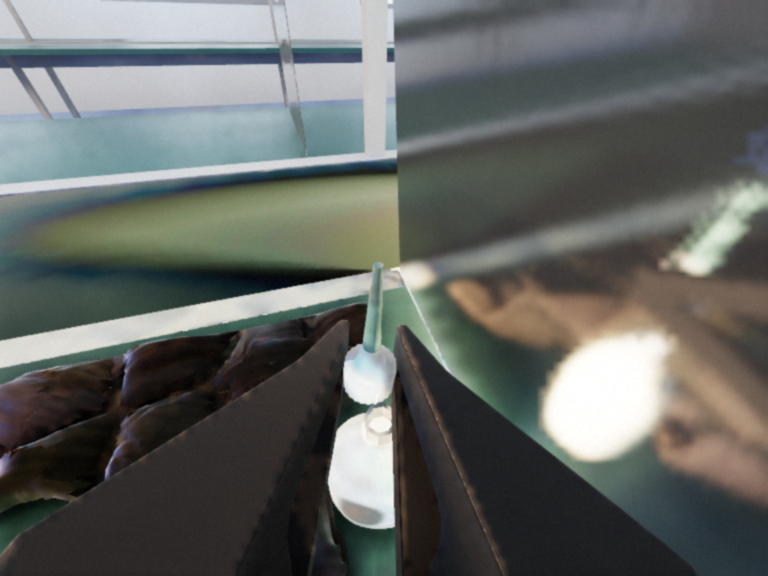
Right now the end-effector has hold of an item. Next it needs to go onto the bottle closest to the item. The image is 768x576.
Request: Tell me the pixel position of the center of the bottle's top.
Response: (380, 419)

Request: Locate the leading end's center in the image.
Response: (368, 380)

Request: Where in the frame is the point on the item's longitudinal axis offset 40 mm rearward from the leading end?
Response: (376, 287)

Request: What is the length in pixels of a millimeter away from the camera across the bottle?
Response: 2.8

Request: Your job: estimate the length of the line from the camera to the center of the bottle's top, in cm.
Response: 11.8 cm

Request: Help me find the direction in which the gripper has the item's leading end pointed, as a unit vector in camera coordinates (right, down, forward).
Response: [-0.08, 0.74, 0.67]

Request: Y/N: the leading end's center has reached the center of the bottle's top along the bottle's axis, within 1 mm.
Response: no

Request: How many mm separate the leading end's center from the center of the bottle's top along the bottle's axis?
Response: 20.7 mm

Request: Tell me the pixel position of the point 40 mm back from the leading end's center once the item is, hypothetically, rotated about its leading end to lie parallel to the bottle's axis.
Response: (365, 286)

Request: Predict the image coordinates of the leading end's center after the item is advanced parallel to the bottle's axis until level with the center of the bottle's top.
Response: (369, 412)

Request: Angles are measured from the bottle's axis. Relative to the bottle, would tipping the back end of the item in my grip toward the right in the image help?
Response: No

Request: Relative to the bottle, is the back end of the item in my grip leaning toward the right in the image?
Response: Yes

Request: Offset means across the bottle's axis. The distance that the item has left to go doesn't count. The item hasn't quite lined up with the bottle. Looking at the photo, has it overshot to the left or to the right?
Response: It has overshot to the left.

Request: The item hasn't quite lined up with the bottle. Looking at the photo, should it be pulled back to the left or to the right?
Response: It should be pulled back to the right.

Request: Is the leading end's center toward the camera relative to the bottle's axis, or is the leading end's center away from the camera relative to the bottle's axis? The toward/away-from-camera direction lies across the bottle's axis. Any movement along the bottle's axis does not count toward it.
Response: away

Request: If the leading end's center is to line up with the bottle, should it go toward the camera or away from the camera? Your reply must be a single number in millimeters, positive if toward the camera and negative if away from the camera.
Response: 2.7
